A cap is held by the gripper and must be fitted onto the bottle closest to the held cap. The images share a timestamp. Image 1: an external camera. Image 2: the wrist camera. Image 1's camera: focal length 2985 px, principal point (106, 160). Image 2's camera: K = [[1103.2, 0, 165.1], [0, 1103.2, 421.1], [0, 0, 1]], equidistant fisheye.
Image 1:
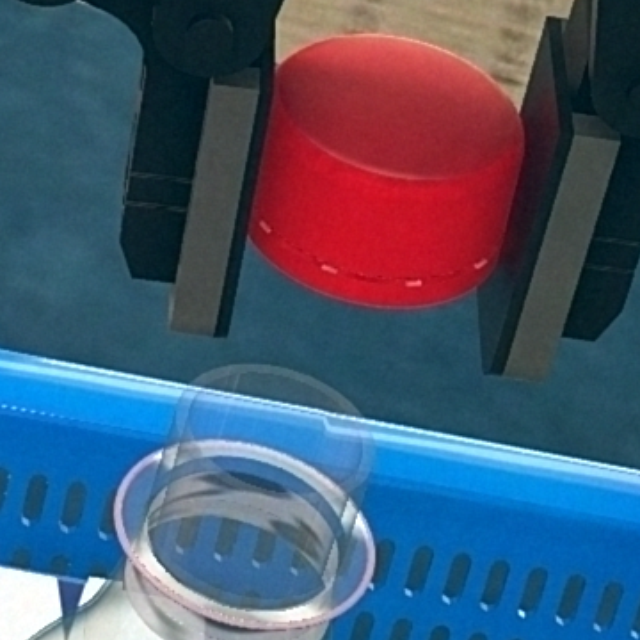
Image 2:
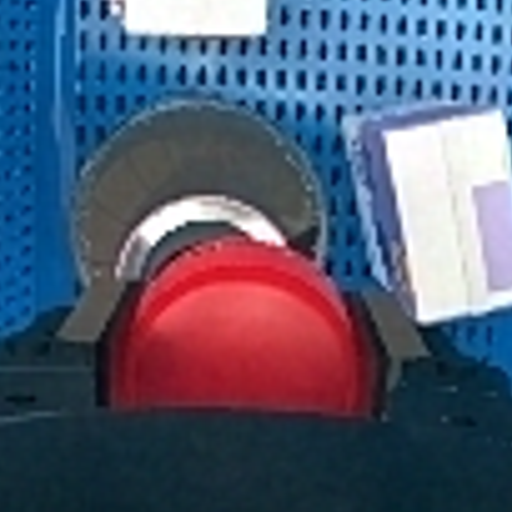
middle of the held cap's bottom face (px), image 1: (368, 221)
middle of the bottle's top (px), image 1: (276, 431)
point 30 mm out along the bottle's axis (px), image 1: (335, 238)
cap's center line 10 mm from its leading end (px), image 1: (385, 153)
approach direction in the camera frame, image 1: [-0.19, 0.79, 0.58]
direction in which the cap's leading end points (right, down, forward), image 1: [-0.14, 0.79, 0.60]
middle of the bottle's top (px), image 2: (209, 307)
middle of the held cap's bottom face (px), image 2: (241, 346)
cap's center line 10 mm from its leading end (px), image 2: (241, 367)
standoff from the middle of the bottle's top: 31.9 mm
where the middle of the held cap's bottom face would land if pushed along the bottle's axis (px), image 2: (230, 296)
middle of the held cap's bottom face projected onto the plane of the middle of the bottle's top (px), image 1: (304, 426)
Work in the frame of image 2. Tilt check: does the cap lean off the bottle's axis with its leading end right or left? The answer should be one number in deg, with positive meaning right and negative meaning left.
3
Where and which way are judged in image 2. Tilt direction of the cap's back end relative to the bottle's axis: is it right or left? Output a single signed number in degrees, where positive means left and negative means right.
3
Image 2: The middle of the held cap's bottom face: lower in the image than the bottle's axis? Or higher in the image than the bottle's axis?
higher
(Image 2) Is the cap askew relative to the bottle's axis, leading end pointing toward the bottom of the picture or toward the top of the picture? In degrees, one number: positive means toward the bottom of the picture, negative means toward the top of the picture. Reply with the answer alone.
-1
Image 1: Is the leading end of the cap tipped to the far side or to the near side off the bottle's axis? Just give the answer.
far side
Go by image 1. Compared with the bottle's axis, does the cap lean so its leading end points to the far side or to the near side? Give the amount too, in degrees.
far side, 2 degrees
